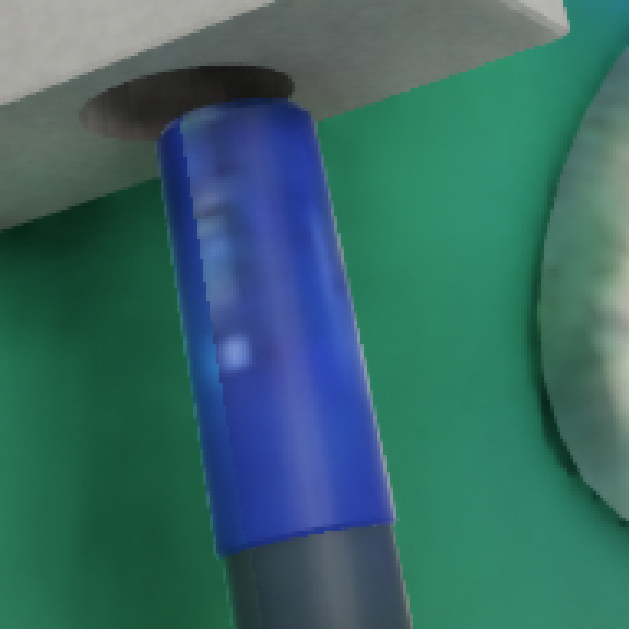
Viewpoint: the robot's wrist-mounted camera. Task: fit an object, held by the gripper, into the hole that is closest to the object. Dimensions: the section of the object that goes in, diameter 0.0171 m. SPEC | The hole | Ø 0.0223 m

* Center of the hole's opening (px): (186, 104)
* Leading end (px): (233, 123)
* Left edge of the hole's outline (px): (77, 122)
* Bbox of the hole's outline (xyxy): [77, 64, 293, 140]
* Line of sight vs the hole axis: 72°
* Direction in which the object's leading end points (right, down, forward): [-0.19, -0.93, 0.32]
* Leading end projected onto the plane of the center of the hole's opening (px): (228, 97)

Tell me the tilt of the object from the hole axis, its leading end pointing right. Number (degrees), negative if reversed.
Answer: 0

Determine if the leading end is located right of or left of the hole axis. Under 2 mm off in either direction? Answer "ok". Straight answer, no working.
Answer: Right

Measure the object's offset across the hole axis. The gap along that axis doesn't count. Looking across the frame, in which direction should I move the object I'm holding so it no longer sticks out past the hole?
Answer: To the left.
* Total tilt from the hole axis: 1°
